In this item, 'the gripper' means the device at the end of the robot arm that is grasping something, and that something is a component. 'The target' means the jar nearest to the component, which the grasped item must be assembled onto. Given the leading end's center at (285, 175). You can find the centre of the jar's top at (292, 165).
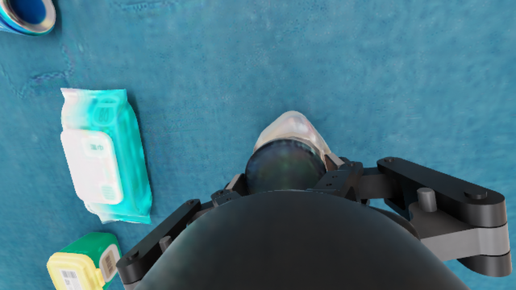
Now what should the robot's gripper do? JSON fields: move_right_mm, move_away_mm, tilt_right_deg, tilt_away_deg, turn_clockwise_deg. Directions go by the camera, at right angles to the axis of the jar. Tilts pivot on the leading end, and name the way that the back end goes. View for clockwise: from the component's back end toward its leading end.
{"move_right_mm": 6.6, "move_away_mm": -0.2, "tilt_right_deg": -1, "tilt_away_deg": 6, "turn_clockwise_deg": 0}
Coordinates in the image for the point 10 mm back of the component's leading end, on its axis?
(285, 180)
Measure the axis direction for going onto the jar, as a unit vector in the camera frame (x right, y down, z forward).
[0.12, -0.30, 0.95]
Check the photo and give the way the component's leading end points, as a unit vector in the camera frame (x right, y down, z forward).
[0.12, -0.19, 0.97]
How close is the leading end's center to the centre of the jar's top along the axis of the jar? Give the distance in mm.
20.4 mm
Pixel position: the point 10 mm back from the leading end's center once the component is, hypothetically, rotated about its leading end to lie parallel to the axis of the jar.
(285, 181)
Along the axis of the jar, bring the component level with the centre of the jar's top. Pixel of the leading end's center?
(285, 166)
